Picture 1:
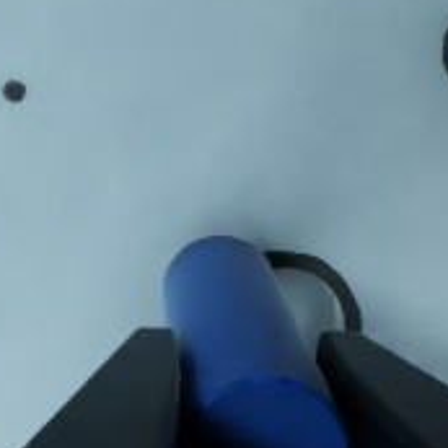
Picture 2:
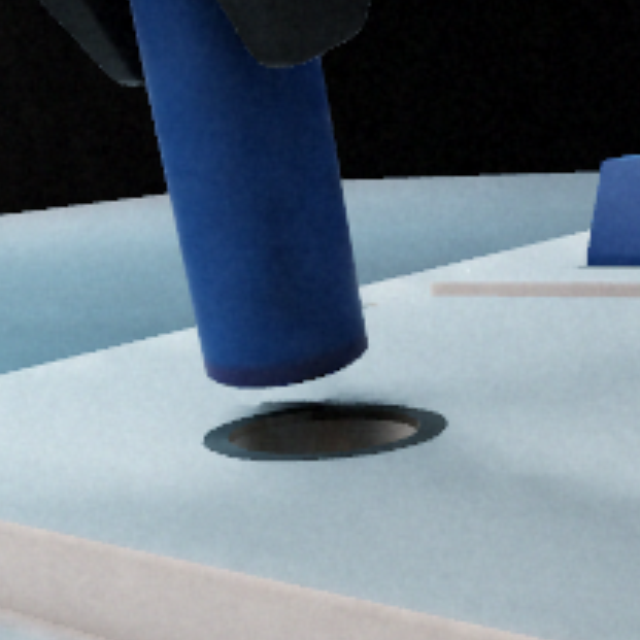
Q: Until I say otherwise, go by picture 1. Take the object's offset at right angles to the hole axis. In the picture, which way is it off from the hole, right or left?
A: left
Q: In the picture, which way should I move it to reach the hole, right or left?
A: right
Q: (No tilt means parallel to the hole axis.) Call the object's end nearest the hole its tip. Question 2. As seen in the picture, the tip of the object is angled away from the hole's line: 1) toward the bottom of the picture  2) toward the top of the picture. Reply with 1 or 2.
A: 2
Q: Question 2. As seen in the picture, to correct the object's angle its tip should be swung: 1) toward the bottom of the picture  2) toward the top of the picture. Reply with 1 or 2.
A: 1
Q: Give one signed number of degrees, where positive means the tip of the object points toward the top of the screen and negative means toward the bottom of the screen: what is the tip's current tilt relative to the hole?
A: 9
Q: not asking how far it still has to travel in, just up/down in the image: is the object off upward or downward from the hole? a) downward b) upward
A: b
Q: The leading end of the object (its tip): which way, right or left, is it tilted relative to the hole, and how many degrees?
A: Left, 2°
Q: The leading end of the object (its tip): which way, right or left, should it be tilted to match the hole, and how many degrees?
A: Right, 2°
